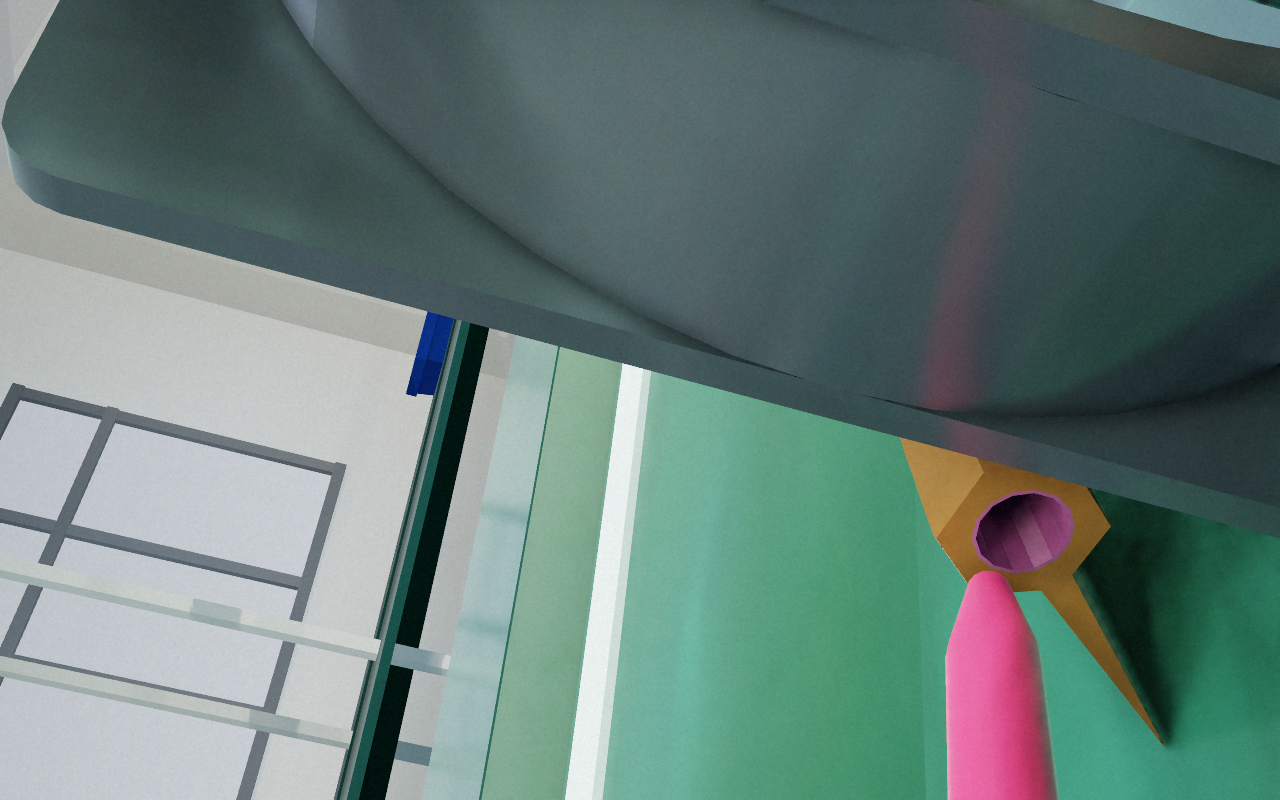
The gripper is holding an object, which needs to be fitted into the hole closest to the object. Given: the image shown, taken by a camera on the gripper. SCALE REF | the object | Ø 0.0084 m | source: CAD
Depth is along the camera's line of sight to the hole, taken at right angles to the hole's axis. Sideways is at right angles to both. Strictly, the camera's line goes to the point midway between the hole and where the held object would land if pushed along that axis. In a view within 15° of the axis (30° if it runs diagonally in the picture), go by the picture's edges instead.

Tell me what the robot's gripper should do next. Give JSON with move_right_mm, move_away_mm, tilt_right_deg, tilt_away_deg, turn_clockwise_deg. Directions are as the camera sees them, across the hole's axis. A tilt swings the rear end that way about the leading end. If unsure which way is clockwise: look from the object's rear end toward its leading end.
{"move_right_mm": 5.2, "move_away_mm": -0.7, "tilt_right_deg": 9, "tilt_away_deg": 9, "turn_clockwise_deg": 0}
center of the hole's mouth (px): (1023, 532)
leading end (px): (988, 588)
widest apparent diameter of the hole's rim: 96 px
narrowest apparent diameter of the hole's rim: 74 px
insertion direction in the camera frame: [-0.02, -0.50, 0.86]
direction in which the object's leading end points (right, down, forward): [0.19, -0.42, 0.89]
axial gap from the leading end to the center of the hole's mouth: 5.3 mm
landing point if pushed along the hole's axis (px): (975, 555)
